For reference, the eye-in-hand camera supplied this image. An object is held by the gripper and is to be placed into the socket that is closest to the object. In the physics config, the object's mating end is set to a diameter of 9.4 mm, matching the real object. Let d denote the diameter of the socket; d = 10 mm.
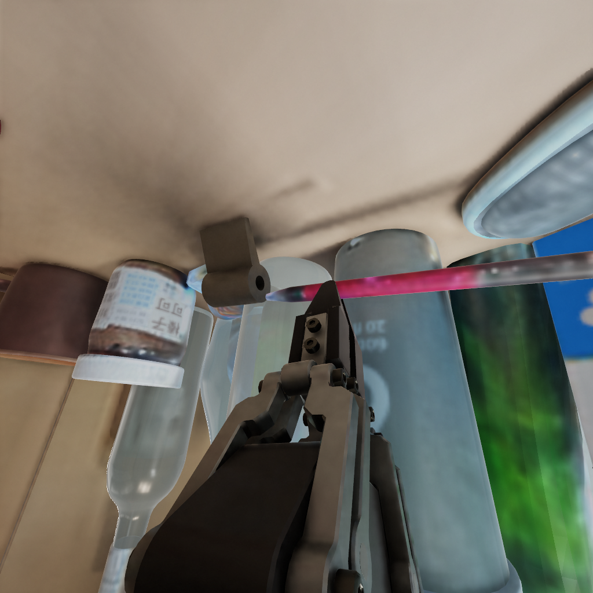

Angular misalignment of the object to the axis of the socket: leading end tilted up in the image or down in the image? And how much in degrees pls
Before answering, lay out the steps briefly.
Leading end at (267, 297)
50 mm back along its center line: (339, 289)
If it were straight, that would be at (342, 288)
The difference has a component of 1.0 px down in the image
At about 1.81 px/mm, that's 1.0 / 1.81 = 0.6 mm
Its tail end leans asin(0.6 / 50) = 1° that way, so its leading end points up in the image
Final answer: Up, 1°
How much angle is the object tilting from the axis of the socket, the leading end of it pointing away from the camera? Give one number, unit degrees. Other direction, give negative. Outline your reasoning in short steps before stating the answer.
Leading end at (267, 297)
50 mm back along its center line: (339, 289)
If it were straight, that would be at (342, 288)
The difference has a component of 2.4 px closer to the camera
At about 0.53 px/mm, that's 2.4 / 0.53 = 4.5 mm
Its tail end leans asin(4.5 / 50) = 5° that way, so its leading end points farther from the camera
Final answer: 5
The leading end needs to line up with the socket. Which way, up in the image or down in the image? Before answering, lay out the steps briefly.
Leading end at (267, 297), socket at (260, 283)
Gap along the axis ≈ 6.3 mm
Pushed straight in, it lands at (259, 298)
Its miss has a component of 14.7 px down in the image
Scale that way ≈ 1.51 px/mm
Offset = 14.7 / 1.51 = 9.7 mm
Final answer: Up
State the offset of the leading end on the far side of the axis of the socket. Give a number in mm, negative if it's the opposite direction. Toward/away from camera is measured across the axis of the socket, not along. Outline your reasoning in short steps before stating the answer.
Leading end at (267, 297), socket at (260, 283)
Gap along the axis ≈ 6.3 mm
Pushed straight in, it lands at (259, 298)
Its miss has a component of 2.6 px closer to the camera
Scale that way ≈ 0.86 px/mm
Offset = 2.6 / 0.86 = 3.0 mm
Final answer: -3.0
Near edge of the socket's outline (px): (255, 283)
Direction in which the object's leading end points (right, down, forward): [-0.85, 0.08, 0.53]
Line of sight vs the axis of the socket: 56°
